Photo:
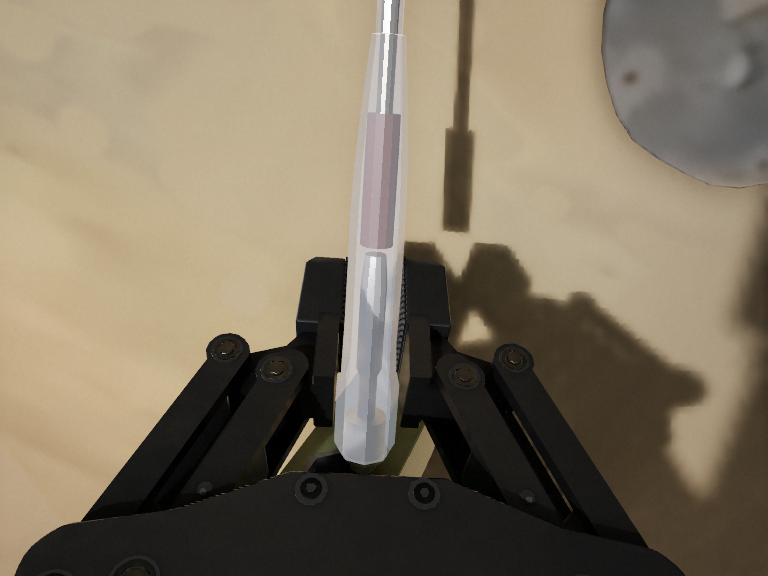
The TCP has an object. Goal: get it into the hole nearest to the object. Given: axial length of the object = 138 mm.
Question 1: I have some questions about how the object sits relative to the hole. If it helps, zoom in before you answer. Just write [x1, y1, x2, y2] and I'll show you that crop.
[230, 310, 480, 560]
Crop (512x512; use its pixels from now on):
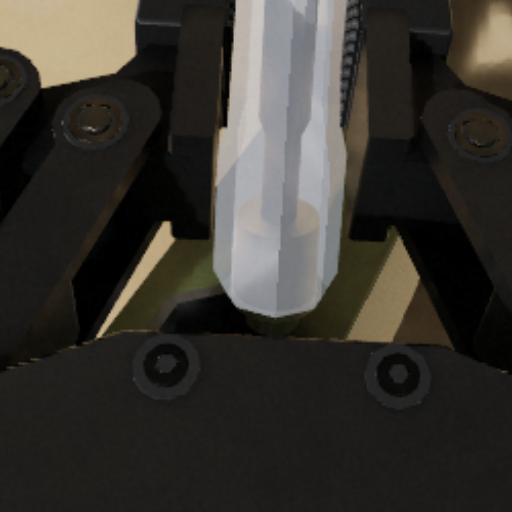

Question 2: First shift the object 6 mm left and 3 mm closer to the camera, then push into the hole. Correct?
Not yet. Swing the object's back end 3° right and 8° closer to the camera, pivoting on its leading end. Then make that move, and push it straight in.
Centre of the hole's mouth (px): (221, 339)
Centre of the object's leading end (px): (272, 323)
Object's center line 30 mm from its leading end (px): (286, 84)
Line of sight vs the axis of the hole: 46°
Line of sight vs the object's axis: 55°
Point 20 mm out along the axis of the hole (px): (237, 198)

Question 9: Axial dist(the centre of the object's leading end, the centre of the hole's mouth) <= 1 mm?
Yes
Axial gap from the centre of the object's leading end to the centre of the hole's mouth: 1 mm
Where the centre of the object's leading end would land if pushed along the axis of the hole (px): (271, 329)
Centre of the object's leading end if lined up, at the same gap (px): (222, 333)
